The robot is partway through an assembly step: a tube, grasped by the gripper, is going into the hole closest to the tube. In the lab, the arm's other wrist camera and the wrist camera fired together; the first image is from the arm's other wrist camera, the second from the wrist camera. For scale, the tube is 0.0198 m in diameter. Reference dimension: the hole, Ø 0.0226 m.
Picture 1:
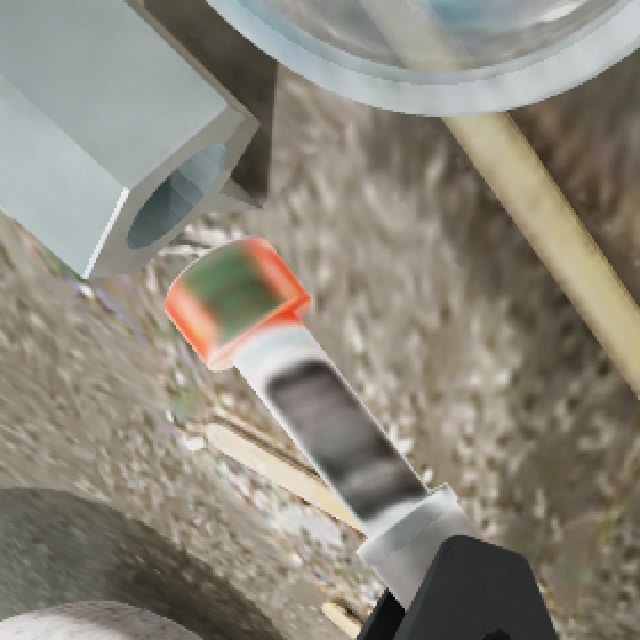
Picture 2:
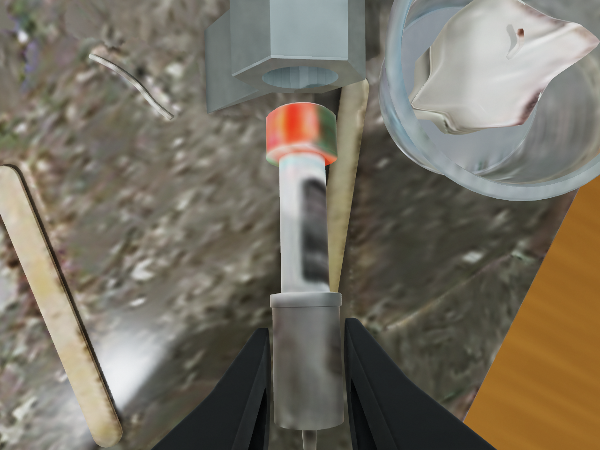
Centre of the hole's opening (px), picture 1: (177, 197)
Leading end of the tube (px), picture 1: (213, 270)
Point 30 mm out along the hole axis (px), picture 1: (317, 327)
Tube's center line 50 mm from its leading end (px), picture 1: (401, 516)
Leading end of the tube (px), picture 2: (300, 115)
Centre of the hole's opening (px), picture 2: (300, 78)
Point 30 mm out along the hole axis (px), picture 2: (301, 179)
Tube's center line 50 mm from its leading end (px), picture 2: (305, 293)
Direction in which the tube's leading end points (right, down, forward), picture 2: [-0.03, -0.98, 0.18]
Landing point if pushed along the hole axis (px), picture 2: (300, 72)
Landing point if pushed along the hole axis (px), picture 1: (151, 214)
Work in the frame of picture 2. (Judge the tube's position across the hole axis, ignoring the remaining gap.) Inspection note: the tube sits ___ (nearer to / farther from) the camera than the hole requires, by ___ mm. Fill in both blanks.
Nearer to, 6 mm
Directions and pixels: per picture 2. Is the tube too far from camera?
No
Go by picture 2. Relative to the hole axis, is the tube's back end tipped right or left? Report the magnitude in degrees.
Right, 1 degree
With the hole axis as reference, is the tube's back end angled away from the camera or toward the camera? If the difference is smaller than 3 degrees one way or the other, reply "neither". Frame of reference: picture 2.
Toward
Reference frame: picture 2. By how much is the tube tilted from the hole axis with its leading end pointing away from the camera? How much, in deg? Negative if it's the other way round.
14
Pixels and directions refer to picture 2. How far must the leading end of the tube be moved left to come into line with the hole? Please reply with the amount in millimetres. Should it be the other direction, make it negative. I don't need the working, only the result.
0
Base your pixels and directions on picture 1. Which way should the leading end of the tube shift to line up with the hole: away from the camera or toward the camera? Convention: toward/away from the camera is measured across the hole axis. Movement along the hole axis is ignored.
Away
